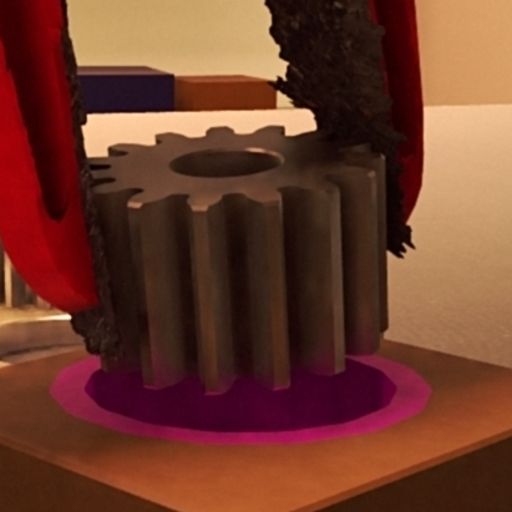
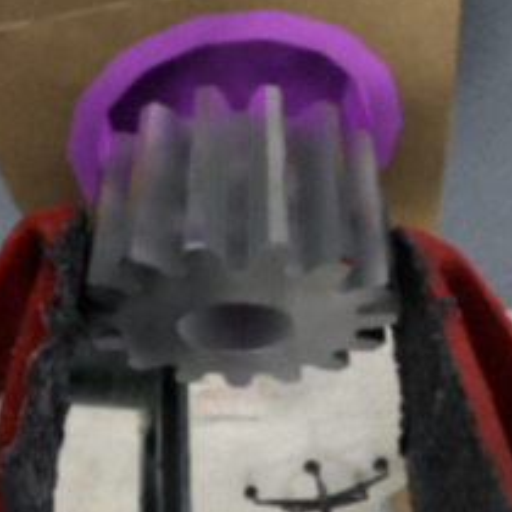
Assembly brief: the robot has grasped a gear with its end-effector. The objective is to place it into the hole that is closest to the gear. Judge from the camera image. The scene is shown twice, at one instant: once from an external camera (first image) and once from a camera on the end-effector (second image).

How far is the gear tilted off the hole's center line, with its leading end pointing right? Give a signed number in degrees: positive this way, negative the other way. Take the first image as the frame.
4
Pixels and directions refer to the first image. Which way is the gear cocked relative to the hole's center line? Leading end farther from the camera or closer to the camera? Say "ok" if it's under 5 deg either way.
farther
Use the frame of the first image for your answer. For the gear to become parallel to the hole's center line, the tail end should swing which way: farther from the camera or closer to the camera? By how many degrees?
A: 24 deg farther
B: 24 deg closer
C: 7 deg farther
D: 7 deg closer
C
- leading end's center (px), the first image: [237, 334]
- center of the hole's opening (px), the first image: [241, 384]
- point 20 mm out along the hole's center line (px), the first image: [242, 245]
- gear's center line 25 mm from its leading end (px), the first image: [226, 161]
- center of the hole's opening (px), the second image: [237, 150]
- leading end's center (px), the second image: [240, 181]
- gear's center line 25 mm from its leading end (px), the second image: [237, 330]
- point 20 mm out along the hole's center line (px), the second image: [254, 251]
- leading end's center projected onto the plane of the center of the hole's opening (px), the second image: [234, 148]
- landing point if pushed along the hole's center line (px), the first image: [236, 383]
